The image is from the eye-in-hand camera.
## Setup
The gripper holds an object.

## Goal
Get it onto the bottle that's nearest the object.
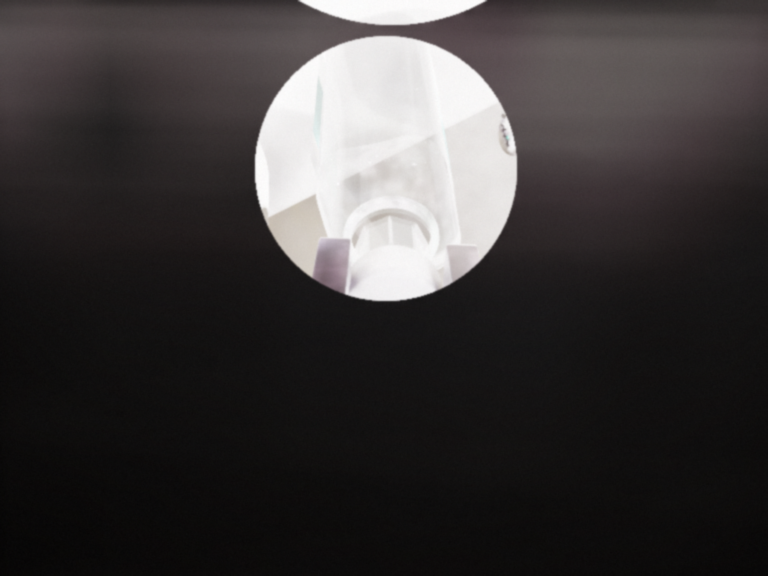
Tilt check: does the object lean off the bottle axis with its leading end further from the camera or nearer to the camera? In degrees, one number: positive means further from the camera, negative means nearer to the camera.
19
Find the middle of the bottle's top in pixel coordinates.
(392, 272)
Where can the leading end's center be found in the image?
(393, 292)
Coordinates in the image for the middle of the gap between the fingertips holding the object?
(394, 277)
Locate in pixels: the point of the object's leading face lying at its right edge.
(442, 289)
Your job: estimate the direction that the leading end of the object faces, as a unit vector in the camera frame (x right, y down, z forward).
[0.00, -0.35, 0.94]
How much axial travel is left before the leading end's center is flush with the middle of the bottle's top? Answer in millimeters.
8.0 mm
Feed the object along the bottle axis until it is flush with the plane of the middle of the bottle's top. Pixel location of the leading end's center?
(391, 270)
